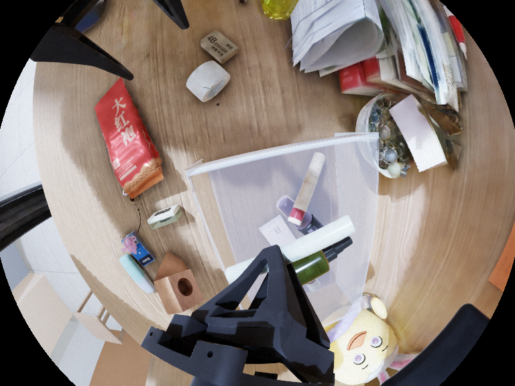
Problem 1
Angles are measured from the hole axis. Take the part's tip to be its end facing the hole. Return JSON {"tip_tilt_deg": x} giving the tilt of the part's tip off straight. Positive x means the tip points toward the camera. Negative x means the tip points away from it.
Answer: {"tip_tilt_deg": -4}
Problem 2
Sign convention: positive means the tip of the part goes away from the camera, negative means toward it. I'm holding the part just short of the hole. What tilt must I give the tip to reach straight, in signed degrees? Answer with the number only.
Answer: -4
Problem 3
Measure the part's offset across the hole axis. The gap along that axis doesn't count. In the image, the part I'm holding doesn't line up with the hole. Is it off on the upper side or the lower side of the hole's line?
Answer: lower
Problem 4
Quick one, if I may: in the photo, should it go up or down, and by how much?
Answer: Up, 4 mm
